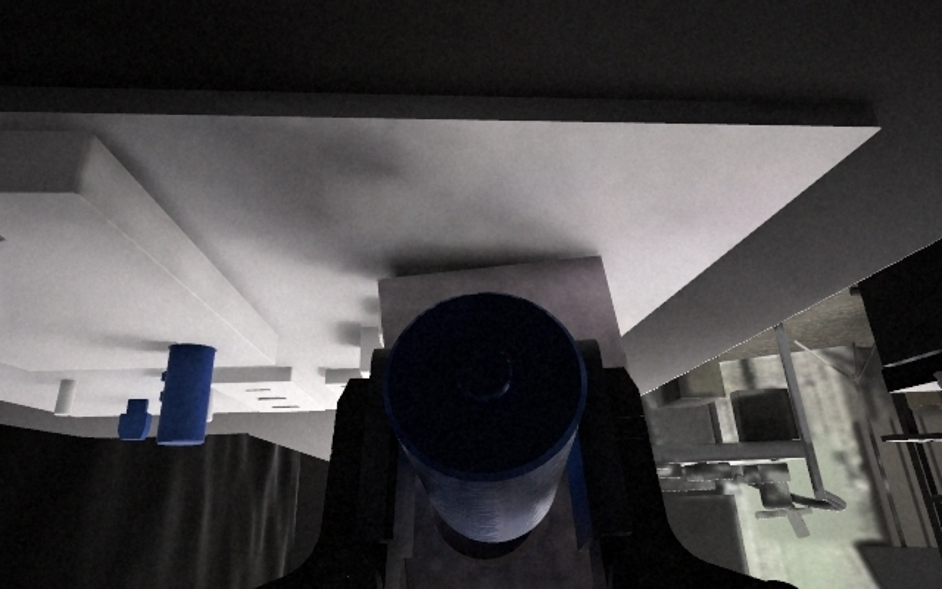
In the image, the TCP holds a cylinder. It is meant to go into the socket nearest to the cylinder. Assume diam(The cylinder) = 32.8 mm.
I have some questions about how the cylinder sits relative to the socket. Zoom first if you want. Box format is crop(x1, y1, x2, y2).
crop(370, 289, 670, 589)
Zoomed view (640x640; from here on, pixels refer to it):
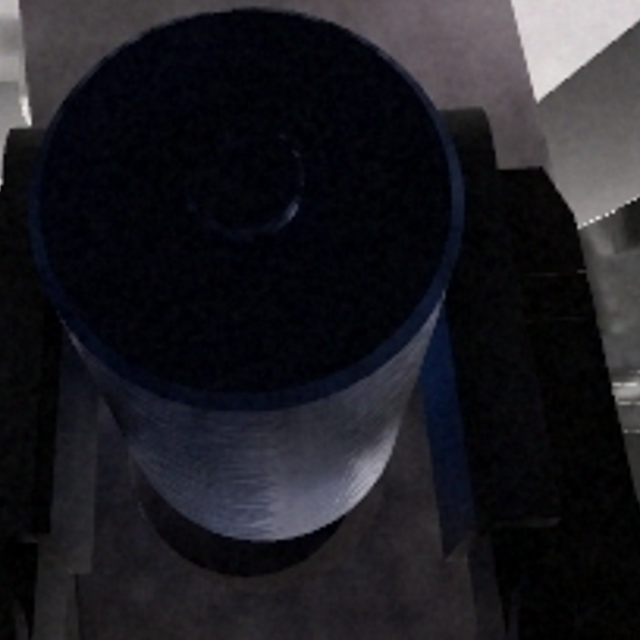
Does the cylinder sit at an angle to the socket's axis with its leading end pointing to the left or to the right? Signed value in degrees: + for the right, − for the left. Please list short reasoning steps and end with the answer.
Leading end at (261, 391)
50 mm back along its center line: (248, 233)
If it were straight, that would be at (332, 367)
The difference has a component of 79.1 px to the left
At about 12.39 px/mm, that's 79.1 / 12.39 = 6.4 mm
Its rear end leans asin(6.4 / 50) = 7° that way, so its leading end points to the right
Final answer: 7
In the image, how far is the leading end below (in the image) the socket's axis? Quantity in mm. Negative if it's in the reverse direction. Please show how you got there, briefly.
Leading end at (261, 391), socket at (258, 447)
Gap along the axis ≈ 15.3 mm
Pushed straight in, it lands at (248, 395)
Its miss has a component of 51.8 px toward the top of the picture
Scale that way ≈ 8.15 px/mm
Offset = 51.8 / 8.15 = 6.4 mm
Final answer: -6.4
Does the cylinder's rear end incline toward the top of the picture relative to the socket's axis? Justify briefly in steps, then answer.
Leading end at (261, 391)
50 mm back along its center line: (248, 233)
If it were straight, that would be at (332, 367)
The difference has a component of 135.0 px toward the top of the picture
At about 12.78 px/mm, that's 135.0 / 12.78 = 10.6 mm
Its rear end leans asin(10.6 / 50) = 12° that way, so its leading end points toward the bottom of the picture
Final answer: Yes
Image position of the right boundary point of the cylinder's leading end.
(400, 387)
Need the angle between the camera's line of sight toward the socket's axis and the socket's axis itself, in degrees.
6°
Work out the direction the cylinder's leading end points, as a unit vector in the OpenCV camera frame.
[0.05, 0.54, 0.84]
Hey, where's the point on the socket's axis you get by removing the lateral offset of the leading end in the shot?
(273, 448)
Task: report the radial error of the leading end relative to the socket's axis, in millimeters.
6.5 mm
